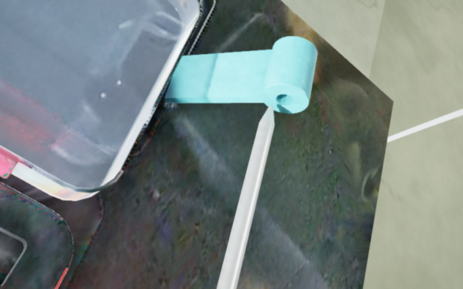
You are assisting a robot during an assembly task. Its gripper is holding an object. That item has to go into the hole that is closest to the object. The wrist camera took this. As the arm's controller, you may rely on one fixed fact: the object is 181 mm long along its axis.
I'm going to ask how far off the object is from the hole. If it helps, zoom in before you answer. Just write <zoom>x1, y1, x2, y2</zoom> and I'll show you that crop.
<zoom>210, 60, 330, 180</zoom>
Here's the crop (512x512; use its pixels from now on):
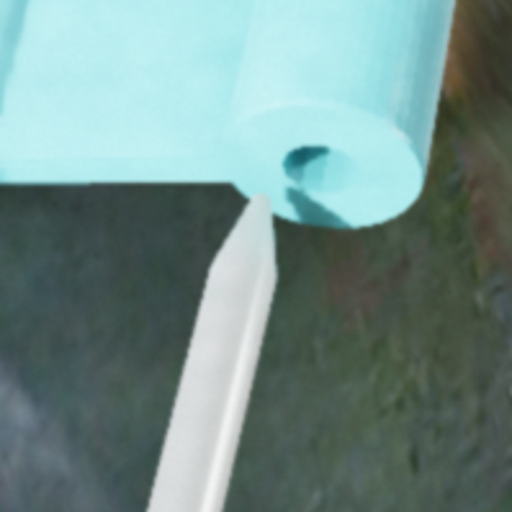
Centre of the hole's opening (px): [321, 169]
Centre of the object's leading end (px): [262, 199]
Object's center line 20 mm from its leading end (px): [212, 390]
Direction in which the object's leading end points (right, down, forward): [0.24, -0.81, 0.53]
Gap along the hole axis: 3 mm
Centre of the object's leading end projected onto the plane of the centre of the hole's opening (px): [268, 169]
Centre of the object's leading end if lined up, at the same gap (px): [315, 199]
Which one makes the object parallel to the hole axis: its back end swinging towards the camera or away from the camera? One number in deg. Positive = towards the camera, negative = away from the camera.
-3
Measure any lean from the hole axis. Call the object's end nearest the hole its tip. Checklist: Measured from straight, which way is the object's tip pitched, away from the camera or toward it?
The tip is pitched 3° away from the camera.
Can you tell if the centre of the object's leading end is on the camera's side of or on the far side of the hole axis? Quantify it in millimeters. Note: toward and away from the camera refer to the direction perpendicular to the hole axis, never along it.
2 mm to the far side
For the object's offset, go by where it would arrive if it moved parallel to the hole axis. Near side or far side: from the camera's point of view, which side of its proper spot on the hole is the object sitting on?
Far side
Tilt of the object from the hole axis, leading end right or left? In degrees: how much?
2° right
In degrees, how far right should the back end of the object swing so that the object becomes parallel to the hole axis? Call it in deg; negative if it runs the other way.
2
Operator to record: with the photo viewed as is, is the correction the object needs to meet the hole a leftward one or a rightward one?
Rightward
